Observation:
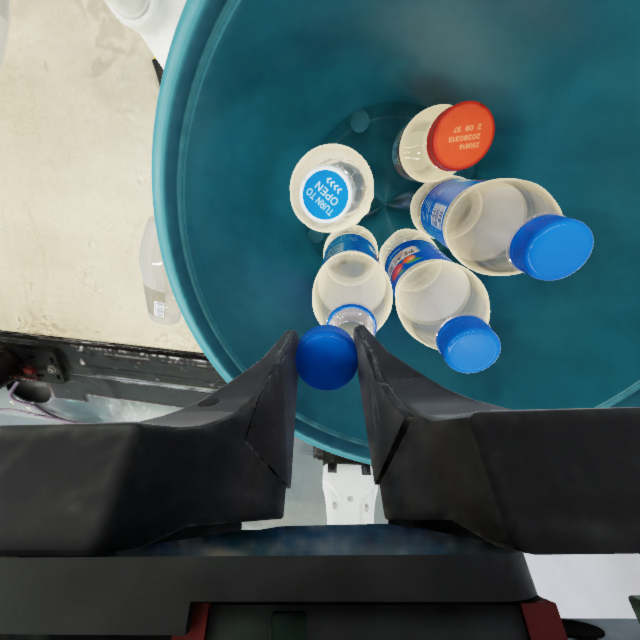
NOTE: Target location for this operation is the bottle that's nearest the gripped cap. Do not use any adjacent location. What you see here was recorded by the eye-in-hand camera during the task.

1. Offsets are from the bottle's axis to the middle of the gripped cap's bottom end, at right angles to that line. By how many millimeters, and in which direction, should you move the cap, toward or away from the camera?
2.8 mm away from the camera
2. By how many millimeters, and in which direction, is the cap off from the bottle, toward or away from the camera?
2.8 mm toward the camera
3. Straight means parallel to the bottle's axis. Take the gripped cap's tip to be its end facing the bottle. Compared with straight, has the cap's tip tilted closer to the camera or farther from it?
Farther from the camera.
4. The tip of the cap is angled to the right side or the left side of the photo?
It is angled to the left side.
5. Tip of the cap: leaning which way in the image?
Left
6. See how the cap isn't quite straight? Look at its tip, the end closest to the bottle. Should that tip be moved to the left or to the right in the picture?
Right
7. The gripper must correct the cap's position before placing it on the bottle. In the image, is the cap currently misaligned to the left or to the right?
To the left
